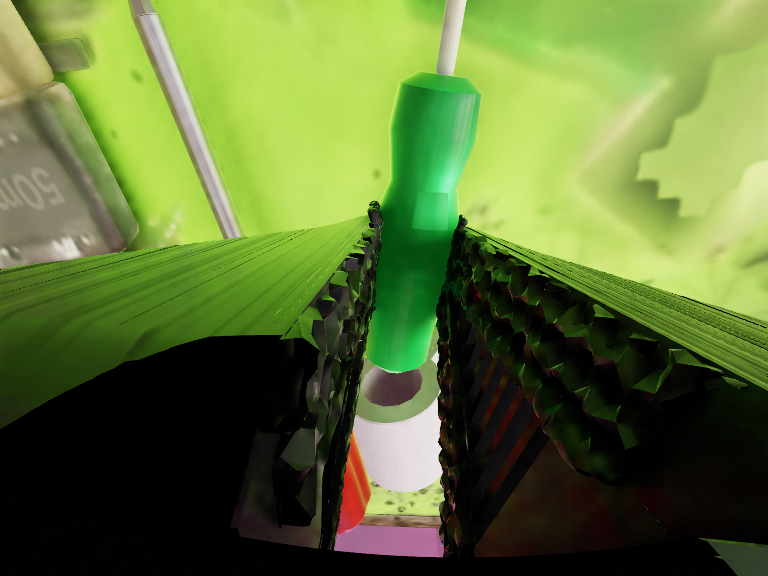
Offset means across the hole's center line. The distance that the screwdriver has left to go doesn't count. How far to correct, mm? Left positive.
1.8 mm

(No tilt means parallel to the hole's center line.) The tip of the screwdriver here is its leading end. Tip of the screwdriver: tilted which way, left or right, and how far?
15.3° to the left

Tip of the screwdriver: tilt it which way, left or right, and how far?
15.3° to the right

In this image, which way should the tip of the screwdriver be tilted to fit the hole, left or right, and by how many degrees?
Right, 15.3 degrees

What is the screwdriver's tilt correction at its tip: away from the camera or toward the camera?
The tip needs 3.6° toward the camera.

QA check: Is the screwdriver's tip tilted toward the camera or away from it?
The tip is tilted 3.6° away from the camera.

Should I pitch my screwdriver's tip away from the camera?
No.

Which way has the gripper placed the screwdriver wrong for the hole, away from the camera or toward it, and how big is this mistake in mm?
Toward the camera, 7.0 mm.
